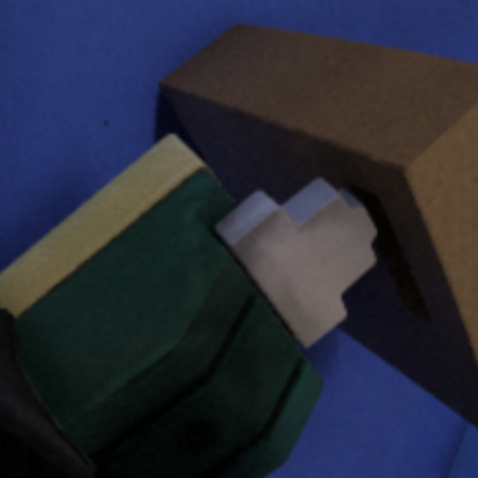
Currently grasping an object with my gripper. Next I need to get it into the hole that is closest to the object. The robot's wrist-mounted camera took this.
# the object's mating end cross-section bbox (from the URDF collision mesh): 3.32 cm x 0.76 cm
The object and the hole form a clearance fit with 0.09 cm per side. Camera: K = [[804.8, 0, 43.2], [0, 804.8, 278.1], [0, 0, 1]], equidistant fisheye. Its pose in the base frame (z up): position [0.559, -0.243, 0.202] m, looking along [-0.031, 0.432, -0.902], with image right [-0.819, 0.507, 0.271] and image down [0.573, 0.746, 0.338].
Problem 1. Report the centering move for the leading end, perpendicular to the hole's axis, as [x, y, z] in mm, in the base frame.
[-1.1, 14.9, -1.5]
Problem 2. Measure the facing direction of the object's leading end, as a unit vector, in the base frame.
[-0.98, -0.15, 0.15]
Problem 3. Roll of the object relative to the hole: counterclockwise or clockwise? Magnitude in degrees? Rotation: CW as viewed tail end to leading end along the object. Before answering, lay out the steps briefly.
Across its leading end, its midline runs from (352, 193) to (369, 225)
Matched to the hole, that would run from (350, 192) to (371, 226)
So it's rolled about 7° clockwise
Answer: 7 degrees clockwise
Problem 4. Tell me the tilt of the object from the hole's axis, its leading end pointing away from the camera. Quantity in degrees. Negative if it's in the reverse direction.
-10
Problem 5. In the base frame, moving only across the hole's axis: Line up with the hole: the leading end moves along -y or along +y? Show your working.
Move down in the image ≈ 10.7 mm, along [-0.06, 0.78, 0.62]
Move farther from the camera ≈ 10.5 mm, along [-0.04, 0.62, -0.78]
y: 10.7 × 0.78 + 10.5 × 0.62 = 14.9 mm
Answer: +y
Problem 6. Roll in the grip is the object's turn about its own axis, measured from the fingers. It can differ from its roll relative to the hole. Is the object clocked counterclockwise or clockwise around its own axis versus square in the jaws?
clockwise
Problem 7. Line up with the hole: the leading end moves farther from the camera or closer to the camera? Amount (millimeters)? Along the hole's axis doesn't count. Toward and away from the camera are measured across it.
10.5 mm farther
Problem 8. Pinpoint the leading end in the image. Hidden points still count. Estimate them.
(361, 209)
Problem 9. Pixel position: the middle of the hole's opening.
(393, 256)
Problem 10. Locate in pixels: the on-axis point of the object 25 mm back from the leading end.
(258, 294)
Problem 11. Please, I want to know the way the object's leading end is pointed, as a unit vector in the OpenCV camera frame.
[0.76, -0.62, -0.17]
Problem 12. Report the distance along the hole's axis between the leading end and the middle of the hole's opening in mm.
2.8 mm
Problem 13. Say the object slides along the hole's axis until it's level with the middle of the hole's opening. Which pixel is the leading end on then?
(371, 200)
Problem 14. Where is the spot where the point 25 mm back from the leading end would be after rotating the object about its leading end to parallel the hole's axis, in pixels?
(262, 295)
